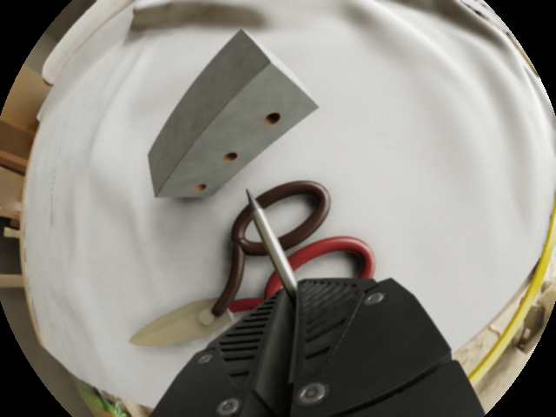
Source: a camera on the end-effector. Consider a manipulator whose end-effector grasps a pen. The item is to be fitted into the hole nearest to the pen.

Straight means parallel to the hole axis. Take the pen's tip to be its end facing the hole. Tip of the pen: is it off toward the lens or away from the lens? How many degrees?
Away from the lens, 3.0°
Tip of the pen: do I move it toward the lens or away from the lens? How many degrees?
Toward the lens, 3.0°
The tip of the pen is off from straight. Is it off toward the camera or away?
away
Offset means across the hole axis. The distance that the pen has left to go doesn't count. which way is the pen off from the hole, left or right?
right
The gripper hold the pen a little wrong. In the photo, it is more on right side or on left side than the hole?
Right side
